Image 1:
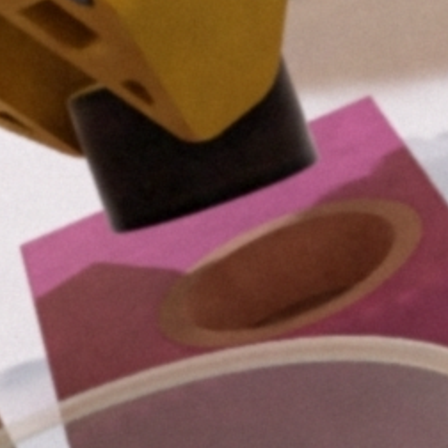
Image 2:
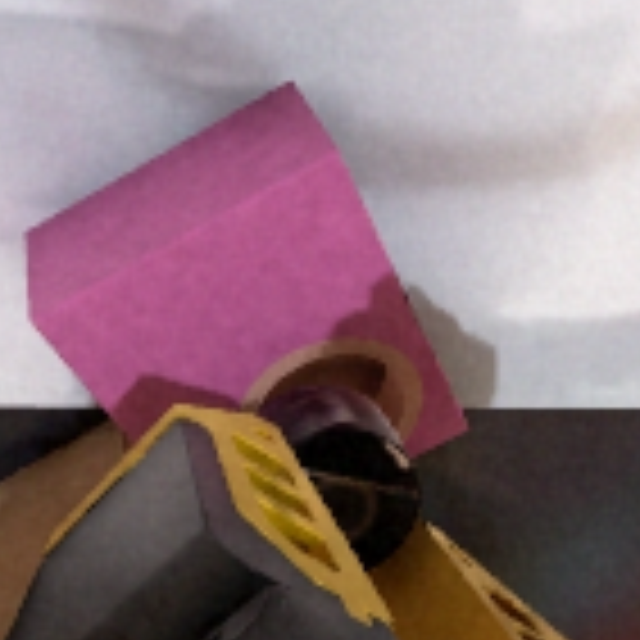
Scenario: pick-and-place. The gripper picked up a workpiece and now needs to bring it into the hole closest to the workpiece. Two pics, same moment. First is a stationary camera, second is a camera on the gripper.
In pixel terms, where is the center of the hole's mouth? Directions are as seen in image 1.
(288, 270)
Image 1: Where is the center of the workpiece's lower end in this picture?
(215, 195)
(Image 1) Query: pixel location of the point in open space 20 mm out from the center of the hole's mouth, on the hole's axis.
(236, 145)
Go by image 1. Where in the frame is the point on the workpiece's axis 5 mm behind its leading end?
(203, 162)
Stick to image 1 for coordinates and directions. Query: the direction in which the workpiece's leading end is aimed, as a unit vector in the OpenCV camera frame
[0.33, 0.92, 0.19]
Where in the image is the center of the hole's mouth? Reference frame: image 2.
(330, 416)
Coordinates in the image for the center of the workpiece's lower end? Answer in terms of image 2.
(315, 456)
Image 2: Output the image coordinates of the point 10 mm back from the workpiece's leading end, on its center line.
(326, 482)
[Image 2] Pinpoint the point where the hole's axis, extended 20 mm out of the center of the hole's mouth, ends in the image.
(359, 484)
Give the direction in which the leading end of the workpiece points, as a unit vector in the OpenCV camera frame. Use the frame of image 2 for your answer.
[-0.13, -0.38, 0.91]
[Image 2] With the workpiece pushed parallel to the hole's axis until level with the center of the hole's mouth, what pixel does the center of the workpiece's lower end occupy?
(299, 414)
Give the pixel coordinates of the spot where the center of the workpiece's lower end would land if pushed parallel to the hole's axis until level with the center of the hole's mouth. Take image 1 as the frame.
(248, 273)
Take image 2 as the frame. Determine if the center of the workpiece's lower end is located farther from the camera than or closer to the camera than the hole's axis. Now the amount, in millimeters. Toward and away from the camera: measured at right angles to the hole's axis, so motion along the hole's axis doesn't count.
3.9 mm closer
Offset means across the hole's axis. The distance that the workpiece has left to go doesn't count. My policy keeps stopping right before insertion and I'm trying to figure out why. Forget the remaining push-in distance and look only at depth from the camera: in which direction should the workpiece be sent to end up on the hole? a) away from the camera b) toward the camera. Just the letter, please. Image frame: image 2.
a
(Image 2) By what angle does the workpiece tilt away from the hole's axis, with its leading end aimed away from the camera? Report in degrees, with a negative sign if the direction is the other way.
15.8
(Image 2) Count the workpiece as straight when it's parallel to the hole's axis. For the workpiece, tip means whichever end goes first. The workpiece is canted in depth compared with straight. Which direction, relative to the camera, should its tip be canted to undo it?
Toward the camera
